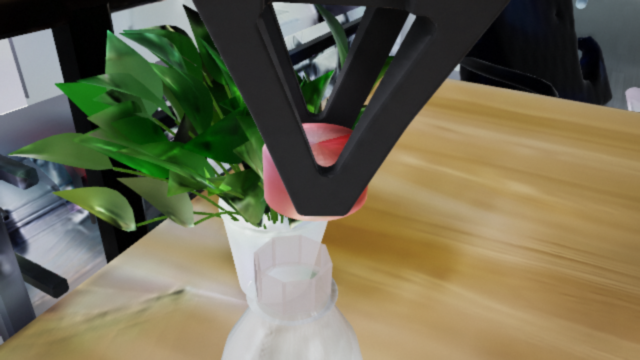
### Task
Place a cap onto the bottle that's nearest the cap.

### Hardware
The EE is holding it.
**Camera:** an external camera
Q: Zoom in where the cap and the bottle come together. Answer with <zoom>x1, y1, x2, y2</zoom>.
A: <zoom>180, 100, 440, 360</zoom>
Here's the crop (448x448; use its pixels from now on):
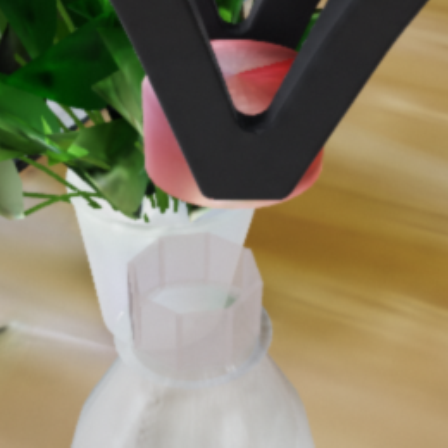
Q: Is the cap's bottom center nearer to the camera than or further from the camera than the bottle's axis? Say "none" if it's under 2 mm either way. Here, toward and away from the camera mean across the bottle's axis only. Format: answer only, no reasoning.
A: none
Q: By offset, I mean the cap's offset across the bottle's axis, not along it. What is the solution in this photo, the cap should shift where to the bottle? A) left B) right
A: A
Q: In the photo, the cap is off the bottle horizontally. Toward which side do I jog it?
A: The left side
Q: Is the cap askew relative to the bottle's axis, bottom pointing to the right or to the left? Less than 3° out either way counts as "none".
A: none
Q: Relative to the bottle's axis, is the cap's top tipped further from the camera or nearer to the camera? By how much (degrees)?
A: 0°
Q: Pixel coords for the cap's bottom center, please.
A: [234, 158]
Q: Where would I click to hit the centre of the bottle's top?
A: [194, 272]
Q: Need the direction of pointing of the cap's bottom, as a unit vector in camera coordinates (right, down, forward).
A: [-0.03, 0.86, 0.51]
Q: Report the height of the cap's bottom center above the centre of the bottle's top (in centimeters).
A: 2.60 cm
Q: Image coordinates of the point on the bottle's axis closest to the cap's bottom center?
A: [195, 159]
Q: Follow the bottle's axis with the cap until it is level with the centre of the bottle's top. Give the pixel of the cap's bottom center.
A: [230, 270]
